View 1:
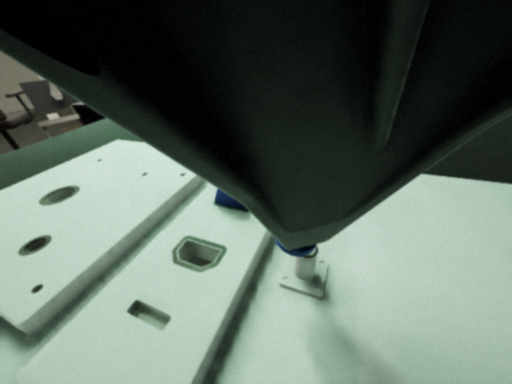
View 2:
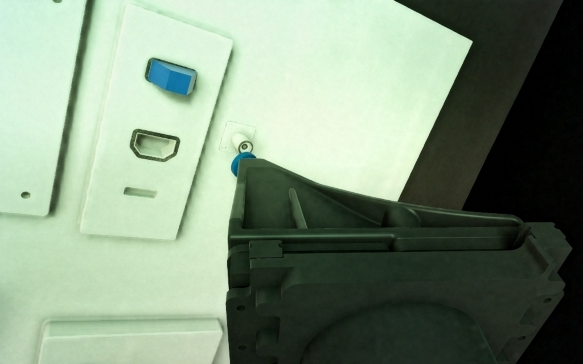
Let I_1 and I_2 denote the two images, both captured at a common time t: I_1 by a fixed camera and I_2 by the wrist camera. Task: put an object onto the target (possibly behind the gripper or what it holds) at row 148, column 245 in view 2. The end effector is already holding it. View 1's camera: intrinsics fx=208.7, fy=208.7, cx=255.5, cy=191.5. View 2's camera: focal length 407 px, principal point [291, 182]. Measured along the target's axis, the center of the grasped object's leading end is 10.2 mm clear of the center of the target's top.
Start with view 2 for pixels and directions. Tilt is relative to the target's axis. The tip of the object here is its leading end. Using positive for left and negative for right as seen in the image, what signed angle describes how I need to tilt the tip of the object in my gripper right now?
-11°

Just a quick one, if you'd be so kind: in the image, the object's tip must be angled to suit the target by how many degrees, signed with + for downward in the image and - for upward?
+8°

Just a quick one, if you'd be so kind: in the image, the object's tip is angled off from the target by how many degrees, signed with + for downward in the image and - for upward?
-8°

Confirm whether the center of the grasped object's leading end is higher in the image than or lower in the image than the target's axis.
Lower

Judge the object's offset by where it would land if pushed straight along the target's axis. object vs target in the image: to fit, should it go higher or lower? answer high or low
high
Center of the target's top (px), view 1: [306, 247]
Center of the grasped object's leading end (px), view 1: [294, 237]
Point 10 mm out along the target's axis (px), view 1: [308, 229]
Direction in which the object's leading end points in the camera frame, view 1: [-0.11, 0.71, 0.69]
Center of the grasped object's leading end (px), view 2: [242, 163]
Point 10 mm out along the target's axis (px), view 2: [251, 155]
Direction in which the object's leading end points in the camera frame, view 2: [-0.56, -0.51, 0.65]
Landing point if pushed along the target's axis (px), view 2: [237, 156]
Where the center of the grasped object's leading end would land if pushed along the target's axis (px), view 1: [293, 256]
